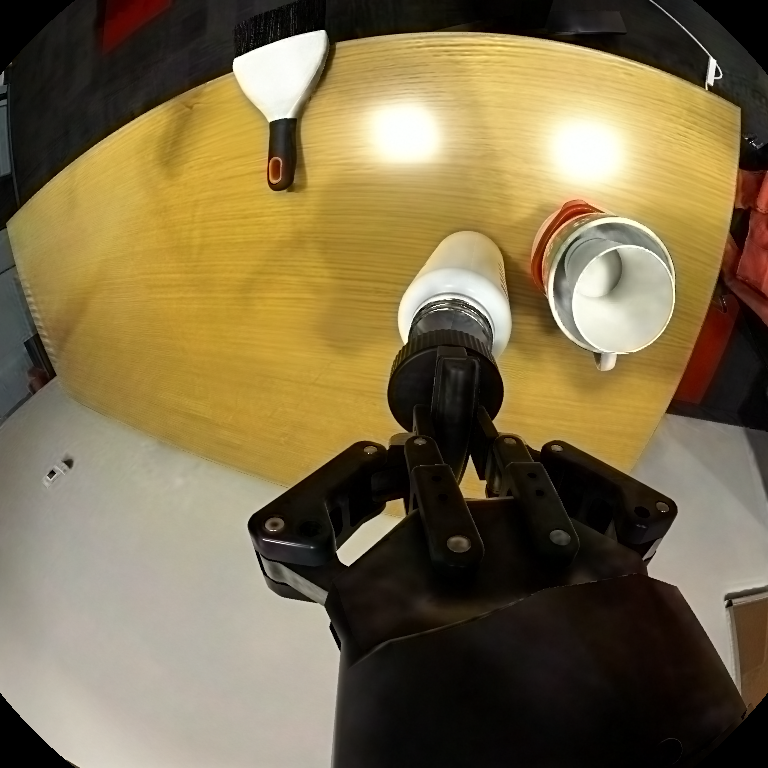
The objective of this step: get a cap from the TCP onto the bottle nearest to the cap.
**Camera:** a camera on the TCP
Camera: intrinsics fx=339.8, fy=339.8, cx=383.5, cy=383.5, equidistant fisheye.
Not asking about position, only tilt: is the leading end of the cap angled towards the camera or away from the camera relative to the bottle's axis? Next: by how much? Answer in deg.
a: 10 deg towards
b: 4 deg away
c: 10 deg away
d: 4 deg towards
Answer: b
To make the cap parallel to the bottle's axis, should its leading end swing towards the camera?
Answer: Yes
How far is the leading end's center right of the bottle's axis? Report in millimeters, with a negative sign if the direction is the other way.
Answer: 2.5
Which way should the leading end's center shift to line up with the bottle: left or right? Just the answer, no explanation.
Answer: Left
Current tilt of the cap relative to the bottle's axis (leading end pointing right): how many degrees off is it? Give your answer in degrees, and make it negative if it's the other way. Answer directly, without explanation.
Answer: -10
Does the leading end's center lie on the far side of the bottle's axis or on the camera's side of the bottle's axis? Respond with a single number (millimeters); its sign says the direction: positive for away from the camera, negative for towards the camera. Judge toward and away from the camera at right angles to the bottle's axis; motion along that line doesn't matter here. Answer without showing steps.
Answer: 6.4
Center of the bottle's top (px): (448, 347)
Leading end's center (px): (444, 378)
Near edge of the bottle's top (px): (458, 308)
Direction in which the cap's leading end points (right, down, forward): [0.10, -0.54, 0.84]
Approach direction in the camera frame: [0.28, -0.55, 0.78]
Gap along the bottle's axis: 28.7 mm
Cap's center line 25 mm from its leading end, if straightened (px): (437, 402)
